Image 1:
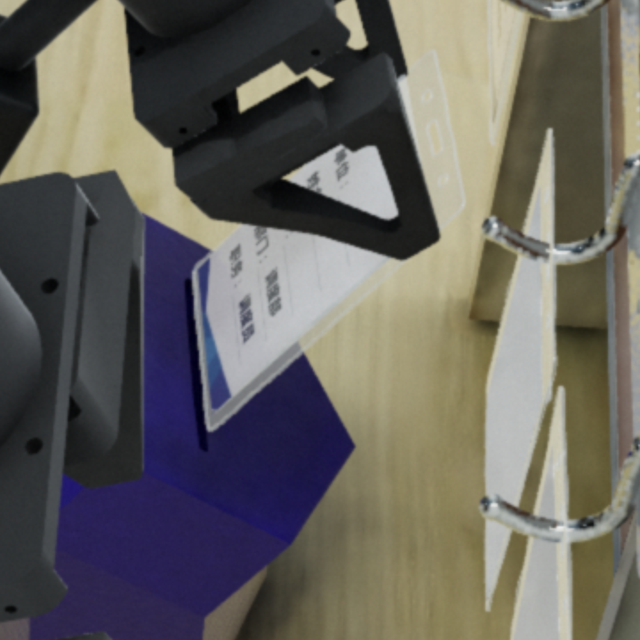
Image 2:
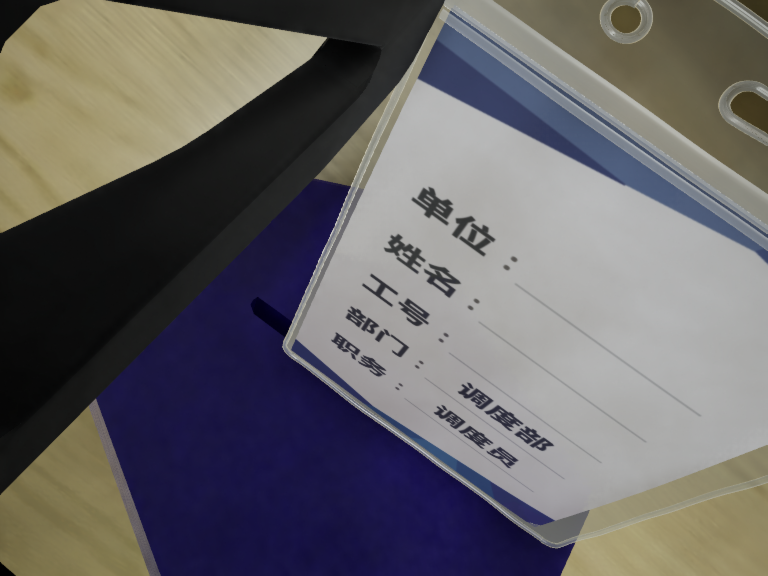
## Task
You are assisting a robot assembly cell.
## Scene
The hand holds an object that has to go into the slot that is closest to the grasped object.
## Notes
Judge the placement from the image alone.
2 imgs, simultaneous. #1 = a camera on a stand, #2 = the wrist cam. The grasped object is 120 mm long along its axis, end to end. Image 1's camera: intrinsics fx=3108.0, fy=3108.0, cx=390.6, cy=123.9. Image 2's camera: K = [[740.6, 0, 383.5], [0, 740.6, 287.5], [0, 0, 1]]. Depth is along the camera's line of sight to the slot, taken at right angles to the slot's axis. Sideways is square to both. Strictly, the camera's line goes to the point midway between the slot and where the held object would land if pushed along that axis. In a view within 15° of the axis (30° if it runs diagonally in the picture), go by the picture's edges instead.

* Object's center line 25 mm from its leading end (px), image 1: (248, 305)
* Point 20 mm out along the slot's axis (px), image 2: (402, 368)
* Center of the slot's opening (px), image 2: (377, 395)
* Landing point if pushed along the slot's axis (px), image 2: (395, 462)
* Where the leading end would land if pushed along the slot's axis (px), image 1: (170, 375)
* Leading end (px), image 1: (198, 350)
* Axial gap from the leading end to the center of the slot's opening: 14.3 mm
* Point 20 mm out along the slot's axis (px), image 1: (234, 326)
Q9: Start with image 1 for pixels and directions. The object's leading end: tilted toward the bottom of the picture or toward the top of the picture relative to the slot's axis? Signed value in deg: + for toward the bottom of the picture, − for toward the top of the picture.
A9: -0.5
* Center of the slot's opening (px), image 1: (195, 361)
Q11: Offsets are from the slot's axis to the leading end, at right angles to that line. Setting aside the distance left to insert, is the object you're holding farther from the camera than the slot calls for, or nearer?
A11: Nearer
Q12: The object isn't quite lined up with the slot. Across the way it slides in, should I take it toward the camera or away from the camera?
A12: away
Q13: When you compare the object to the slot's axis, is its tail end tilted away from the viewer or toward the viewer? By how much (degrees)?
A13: 0.9 deg away
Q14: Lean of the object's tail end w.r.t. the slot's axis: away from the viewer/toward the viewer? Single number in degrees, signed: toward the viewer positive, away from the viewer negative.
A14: -0.9
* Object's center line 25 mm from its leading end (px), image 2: (455, 414)
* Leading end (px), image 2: (414, 447)
